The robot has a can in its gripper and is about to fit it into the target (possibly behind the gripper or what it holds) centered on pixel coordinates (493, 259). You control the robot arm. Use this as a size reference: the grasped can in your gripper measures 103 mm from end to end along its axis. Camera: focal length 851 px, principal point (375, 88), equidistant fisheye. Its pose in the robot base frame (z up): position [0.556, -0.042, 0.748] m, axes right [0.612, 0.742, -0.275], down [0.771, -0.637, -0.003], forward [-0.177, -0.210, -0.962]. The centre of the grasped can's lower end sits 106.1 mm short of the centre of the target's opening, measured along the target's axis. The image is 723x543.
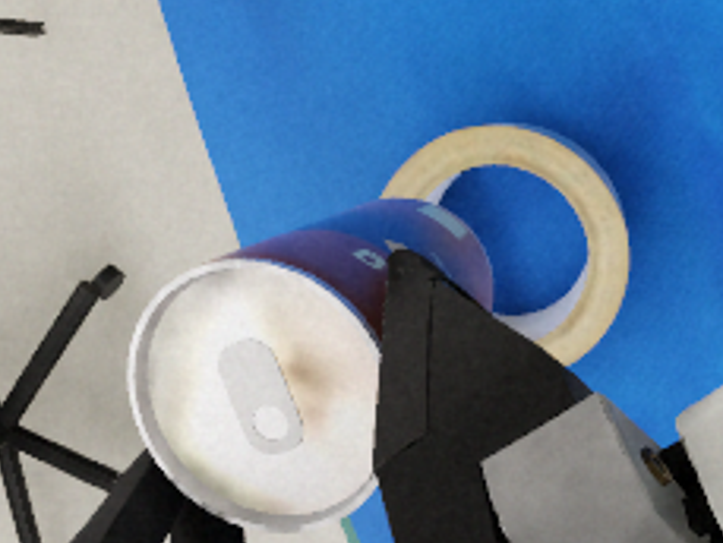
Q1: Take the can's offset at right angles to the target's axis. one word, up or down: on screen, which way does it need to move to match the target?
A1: down
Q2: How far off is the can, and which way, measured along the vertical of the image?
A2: 12.8 mm toward the top
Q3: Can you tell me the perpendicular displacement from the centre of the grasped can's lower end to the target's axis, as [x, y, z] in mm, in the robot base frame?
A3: [16.3, -0.3, 0.0]
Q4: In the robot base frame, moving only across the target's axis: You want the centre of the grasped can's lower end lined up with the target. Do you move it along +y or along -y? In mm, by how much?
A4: 0.3 mm -y
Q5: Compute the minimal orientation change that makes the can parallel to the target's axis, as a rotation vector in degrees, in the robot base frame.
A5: [0, 1, 0]
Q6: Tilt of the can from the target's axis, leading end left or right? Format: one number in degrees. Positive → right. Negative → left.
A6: 0.9
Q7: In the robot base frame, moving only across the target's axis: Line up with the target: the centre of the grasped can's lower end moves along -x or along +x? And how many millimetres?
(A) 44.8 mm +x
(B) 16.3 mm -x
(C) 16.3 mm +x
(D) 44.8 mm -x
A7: C
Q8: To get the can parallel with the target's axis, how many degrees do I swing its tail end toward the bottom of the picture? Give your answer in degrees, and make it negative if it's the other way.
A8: 0.7
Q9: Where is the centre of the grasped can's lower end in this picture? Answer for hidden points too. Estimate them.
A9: (406, 285)
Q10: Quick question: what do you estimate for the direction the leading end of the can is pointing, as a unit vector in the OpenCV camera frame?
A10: [0.29, 0.02, 0.96]
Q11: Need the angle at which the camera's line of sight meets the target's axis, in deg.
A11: 13.8
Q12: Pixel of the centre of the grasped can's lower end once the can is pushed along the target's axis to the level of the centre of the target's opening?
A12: (469, 227)
